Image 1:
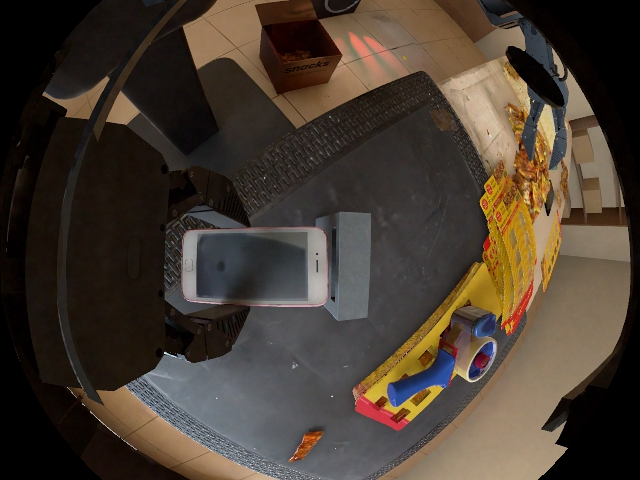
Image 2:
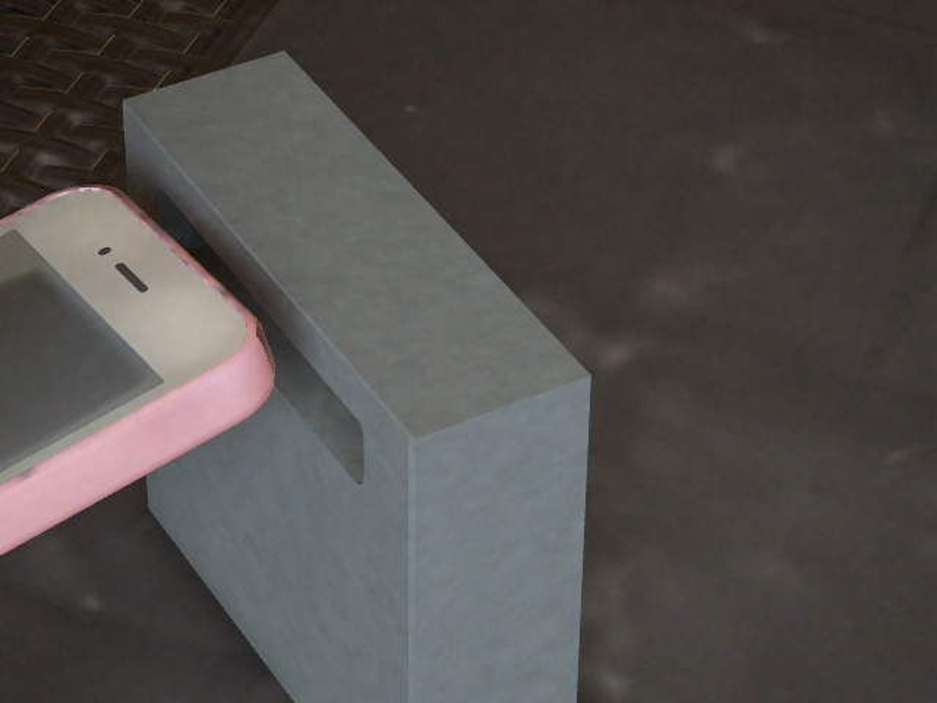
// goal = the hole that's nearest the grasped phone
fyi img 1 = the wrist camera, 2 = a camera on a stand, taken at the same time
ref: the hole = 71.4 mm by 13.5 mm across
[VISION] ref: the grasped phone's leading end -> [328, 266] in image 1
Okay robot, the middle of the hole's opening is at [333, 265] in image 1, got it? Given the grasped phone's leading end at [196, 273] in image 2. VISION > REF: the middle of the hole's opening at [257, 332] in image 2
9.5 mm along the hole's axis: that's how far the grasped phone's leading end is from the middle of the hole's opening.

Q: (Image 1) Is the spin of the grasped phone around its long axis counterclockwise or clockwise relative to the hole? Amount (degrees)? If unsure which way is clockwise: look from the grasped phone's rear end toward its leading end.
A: 10° counterclockwise
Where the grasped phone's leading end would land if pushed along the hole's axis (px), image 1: [338, 265]
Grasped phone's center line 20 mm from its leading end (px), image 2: [85, 333]
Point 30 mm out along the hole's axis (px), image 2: [86, 391]
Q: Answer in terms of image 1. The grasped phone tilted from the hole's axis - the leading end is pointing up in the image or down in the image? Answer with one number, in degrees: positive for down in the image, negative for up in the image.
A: 0
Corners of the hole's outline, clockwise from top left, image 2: [157, 184], [363, 426], [364, 493], [161, 248]
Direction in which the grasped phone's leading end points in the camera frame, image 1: [1.00, -0.01, 0.05]
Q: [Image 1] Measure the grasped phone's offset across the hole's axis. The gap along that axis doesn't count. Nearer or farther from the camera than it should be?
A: nearer
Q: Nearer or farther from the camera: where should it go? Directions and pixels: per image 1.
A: farther
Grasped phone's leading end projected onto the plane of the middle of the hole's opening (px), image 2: [250, 255]
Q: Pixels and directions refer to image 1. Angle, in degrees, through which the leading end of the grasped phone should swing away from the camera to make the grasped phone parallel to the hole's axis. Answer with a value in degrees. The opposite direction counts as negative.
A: +12
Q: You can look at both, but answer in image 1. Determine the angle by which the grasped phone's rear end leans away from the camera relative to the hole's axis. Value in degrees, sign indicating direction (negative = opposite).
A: +12
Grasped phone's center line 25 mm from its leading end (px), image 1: [299, 266]
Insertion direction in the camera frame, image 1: [0.97, 0.01, 0.25]
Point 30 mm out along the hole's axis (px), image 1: [302, 265]
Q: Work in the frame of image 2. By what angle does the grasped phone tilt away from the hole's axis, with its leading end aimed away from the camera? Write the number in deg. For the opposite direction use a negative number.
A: -7
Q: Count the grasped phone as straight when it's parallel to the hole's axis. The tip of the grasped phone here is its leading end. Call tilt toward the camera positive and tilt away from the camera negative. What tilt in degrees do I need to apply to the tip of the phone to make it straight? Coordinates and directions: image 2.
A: -7°
